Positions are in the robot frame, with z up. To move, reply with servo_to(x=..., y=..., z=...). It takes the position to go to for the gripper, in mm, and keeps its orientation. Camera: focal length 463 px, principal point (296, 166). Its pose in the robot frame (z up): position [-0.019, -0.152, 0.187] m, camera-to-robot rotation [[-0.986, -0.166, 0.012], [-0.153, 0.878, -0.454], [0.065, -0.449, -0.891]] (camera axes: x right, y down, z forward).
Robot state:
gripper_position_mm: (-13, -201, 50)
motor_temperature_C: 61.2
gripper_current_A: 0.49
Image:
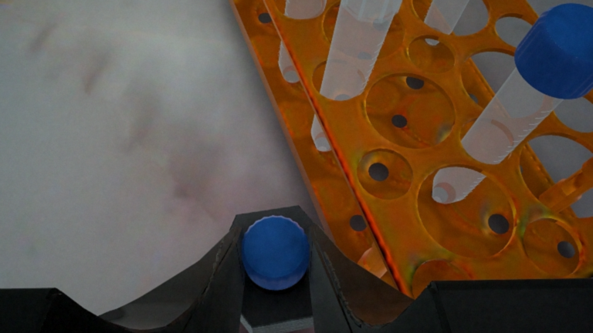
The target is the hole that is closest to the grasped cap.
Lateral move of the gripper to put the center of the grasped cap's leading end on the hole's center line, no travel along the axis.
servo_to(x=-13, y=-202, z=50)
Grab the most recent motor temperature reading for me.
61.2 C
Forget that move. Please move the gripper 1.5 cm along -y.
servo_to(x=-13, y=-216, z=50)
